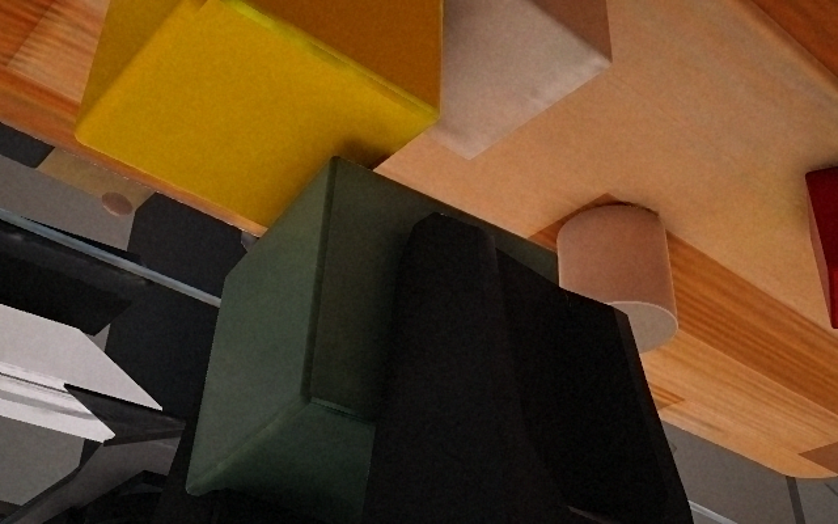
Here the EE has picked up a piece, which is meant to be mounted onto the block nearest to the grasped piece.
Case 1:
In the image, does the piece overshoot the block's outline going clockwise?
No.
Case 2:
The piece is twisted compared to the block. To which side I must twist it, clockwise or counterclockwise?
Clockwise
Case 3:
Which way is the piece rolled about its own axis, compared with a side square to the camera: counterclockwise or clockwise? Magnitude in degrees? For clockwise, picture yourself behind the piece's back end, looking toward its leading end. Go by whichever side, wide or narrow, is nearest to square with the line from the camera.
clockwise, 28 degrees
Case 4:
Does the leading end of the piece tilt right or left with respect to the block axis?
right
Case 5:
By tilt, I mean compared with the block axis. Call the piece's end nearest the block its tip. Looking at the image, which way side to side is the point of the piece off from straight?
Right
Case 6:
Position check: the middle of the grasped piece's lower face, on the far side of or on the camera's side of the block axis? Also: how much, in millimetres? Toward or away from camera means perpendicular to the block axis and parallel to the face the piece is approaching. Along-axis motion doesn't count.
0 mm
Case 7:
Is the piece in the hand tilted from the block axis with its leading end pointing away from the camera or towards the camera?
away
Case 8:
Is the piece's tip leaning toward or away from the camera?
It's leaning away from the camera.
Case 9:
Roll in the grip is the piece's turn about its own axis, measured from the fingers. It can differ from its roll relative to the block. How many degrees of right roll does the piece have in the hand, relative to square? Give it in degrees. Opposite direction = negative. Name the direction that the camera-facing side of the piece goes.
-10
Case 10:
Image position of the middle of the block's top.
(460, 67)
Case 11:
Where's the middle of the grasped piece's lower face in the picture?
(387, 263)
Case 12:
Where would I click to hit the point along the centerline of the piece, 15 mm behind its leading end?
(377, 374)
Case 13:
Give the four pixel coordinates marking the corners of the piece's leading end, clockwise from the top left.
(333, 150), (560, 251), (427, 348), (224, 274)
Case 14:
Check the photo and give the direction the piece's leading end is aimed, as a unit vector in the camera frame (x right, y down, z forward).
[0.05, -0.82, 0.57]
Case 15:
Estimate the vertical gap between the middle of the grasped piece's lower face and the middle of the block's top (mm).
33 mm
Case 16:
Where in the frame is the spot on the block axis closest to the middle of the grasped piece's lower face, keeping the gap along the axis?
(460, 266)
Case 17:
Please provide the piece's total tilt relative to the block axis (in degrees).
2 degrees
